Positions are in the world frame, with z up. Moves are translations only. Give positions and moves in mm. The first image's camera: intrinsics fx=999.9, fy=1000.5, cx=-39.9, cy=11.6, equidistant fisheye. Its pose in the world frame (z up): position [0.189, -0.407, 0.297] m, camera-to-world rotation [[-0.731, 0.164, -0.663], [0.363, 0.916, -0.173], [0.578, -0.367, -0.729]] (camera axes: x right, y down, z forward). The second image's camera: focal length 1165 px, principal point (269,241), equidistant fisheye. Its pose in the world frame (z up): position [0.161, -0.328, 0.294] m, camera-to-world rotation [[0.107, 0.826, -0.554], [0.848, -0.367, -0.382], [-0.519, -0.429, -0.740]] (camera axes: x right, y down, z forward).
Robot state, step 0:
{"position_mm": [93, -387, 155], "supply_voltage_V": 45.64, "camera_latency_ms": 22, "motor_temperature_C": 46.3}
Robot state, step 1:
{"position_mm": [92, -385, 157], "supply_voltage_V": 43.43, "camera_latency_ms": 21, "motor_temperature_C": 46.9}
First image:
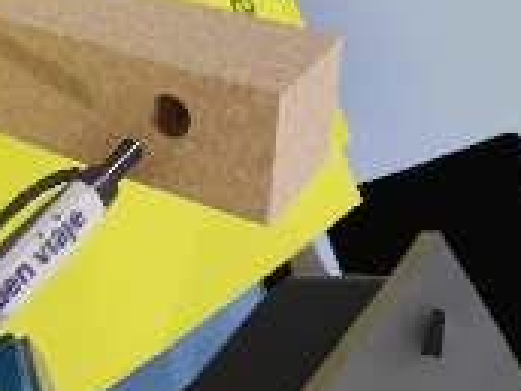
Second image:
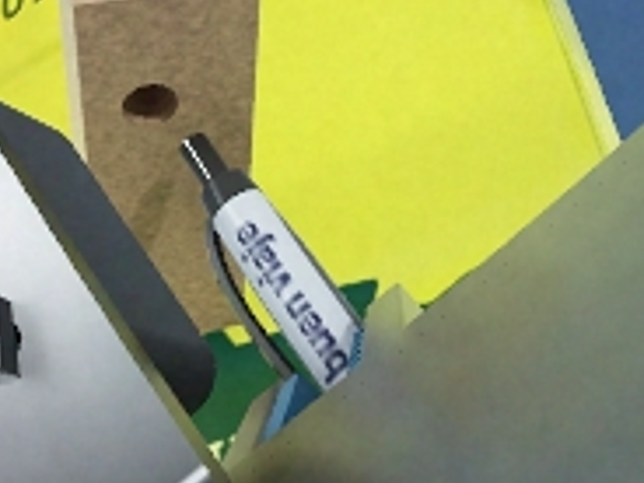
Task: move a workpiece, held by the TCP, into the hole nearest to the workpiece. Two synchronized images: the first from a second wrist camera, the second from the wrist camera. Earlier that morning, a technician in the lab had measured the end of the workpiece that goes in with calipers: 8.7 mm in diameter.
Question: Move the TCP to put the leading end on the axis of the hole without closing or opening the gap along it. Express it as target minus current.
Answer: [0, -2, 7]
